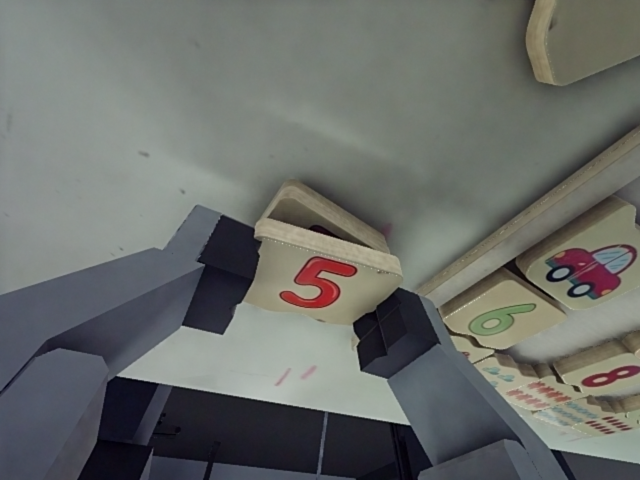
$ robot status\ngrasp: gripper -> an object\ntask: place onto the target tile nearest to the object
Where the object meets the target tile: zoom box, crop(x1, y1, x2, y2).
crop(160, 120, 480, 440)
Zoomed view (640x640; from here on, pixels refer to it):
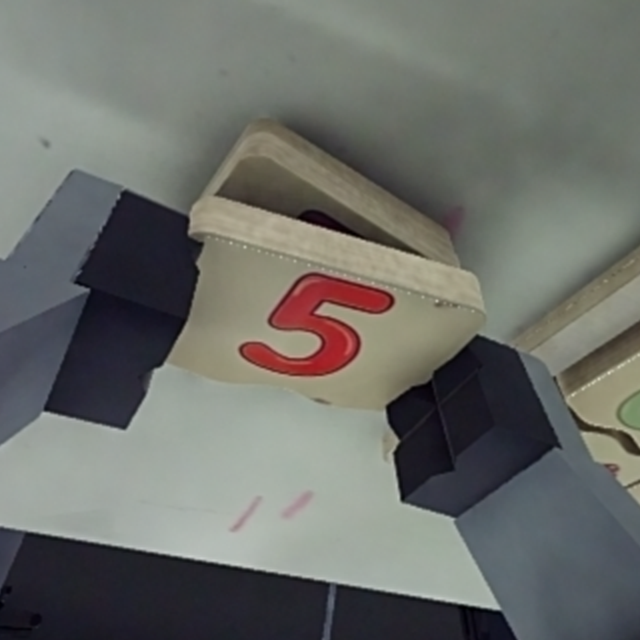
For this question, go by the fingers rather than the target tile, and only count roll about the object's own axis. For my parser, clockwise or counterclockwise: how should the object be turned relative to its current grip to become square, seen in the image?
clockwise
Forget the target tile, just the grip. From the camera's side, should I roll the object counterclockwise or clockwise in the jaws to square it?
clockwise
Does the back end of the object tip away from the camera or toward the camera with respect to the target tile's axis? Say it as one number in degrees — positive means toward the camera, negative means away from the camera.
-7
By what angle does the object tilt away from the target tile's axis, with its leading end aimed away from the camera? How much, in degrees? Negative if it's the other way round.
-7
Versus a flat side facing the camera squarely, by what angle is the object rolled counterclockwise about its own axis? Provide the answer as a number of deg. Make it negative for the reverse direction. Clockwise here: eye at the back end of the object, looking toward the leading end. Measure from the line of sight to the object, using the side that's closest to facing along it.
-17
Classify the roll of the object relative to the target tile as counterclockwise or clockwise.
counterclockwise
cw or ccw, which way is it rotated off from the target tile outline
ccw
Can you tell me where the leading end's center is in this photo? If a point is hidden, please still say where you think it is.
(310, 306)
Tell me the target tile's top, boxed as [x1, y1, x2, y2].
[160, 157, 460, 377]
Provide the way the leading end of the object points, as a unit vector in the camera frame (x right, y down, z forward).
[0.05, -0.70, 0.71]
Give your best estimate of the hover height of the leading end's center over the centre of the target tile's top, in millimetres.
3 mm
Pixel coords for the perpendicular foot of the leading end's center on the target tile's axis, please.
(306, 306)
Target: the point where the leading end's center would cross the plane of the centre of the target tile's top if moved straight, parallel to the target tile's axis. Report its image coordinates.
(311, 290)
